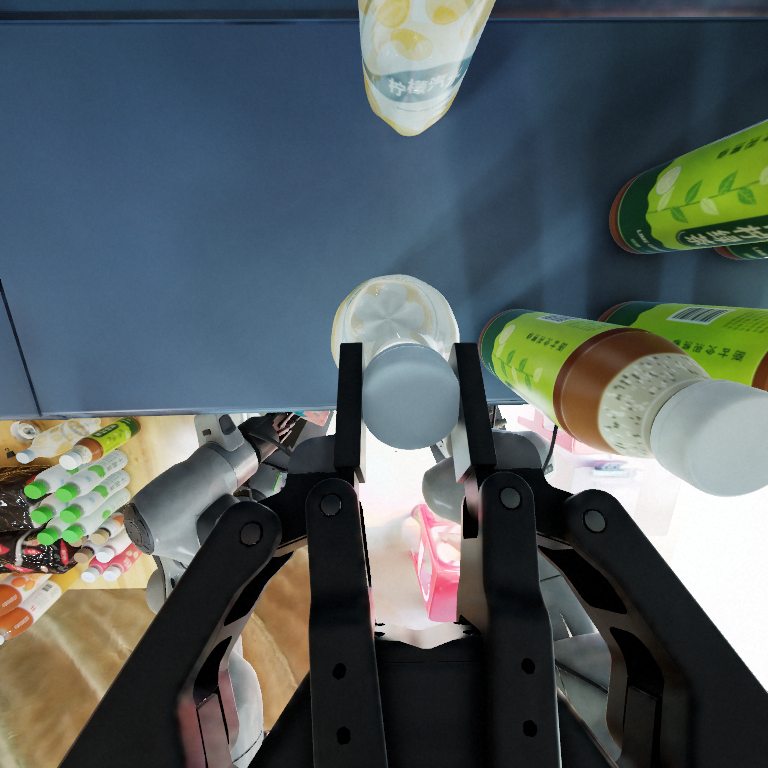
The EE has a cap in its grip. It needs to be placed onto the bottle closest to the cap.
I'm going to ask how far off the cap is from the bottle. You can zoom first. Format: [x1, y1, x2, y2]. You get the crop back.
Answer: [310, 320, 480, 490]
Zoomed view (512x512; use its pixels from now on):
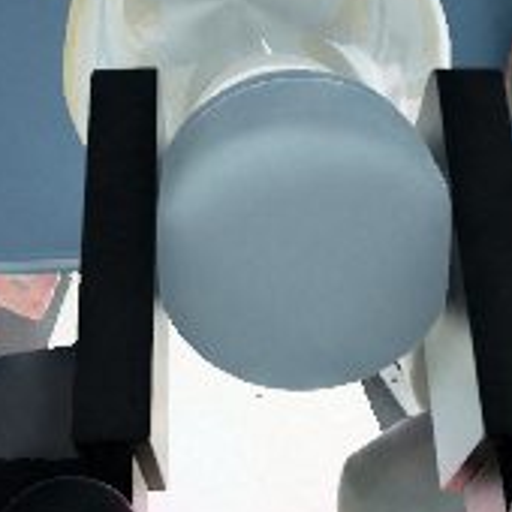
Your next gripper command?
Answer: Tilt the cap's rear end 5° closer to the camera, pivoting on its leading end. Move the cap 3 mm closer to the camera. Then push it straight on.
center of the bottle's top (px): [283, 167]
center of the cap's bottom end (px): [293, 203]
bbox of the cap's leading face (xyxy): [153, 67, 433, 326]
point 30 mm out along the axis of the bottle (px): [306, 263]
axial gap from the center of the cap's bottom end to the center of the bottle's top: 5 mm
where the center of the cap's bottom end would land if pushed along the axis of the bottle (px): [290, 191]
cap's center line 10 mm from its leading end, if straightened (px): [301, 234]
